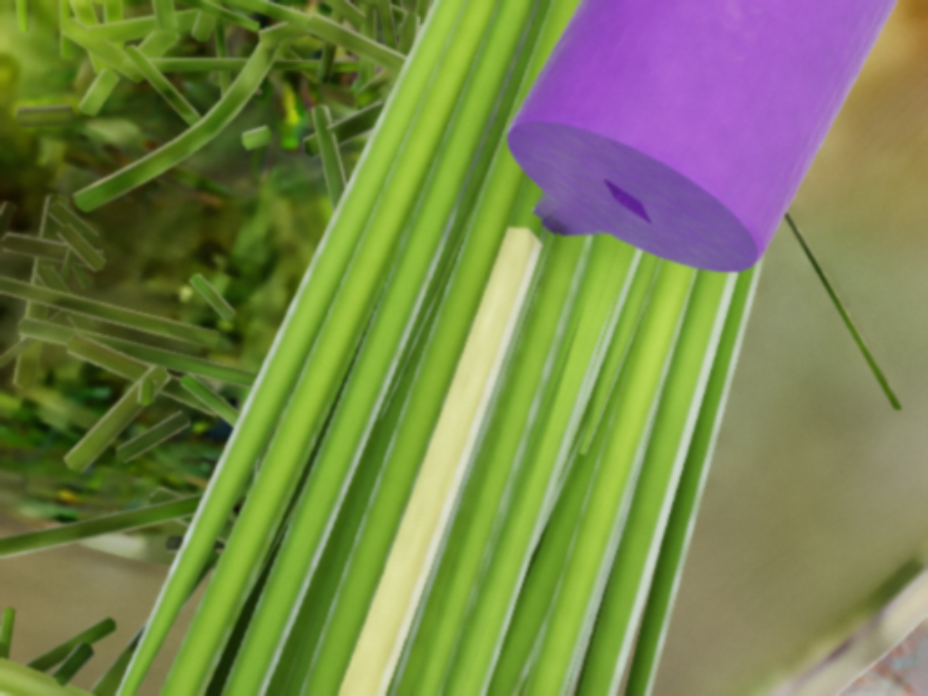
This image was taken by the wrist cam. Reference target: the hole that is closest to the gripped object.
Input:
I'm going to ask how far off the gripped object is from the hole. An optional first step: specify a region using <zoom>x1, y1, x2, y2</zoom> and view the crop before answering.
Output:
<zoom>320, 60, 760, 500</zoom>
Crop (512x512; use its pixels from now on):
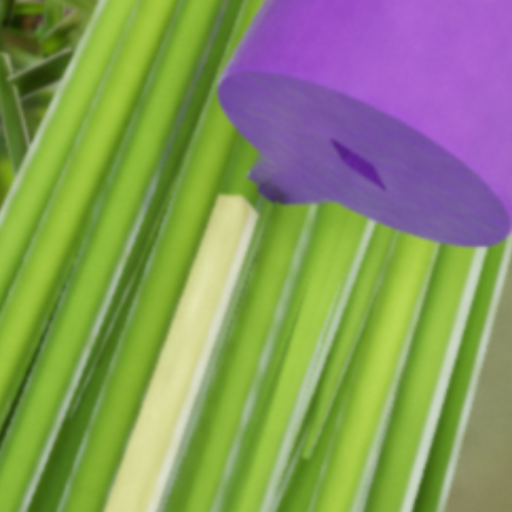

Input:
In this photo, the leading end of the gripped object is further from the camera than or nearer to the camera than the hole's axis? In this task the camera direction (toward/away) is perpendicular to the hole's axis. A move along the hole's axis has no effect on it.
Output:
Further

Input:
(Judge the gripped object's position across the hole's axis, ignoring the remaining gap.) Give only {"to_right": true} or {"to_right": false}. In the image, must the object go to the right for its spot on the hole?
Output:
{"to_right": true}

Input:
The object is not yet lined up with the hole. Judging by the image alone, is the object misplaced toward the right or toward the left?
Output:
Toward the left

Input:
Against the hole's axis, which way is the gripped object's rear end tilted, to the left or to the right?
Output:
Right

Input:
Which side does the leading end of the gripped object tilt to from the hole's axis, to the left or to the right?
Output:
Left
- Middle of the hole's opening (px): x=359, y=164
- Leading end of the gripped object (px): x=242, y=195
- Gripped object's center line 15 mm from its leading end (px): x=175, y=368
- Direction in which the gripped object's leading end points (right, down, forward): [0.36, -0.92, 0.13]
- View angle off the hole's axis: 72 degrees
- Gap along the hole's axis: 5.1 mm
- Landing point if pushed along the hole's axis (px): x=272, y=142
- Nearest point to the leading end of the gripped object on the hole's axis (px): x=327, y=222
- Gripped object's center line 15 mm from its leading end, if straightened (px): x=151, y=358
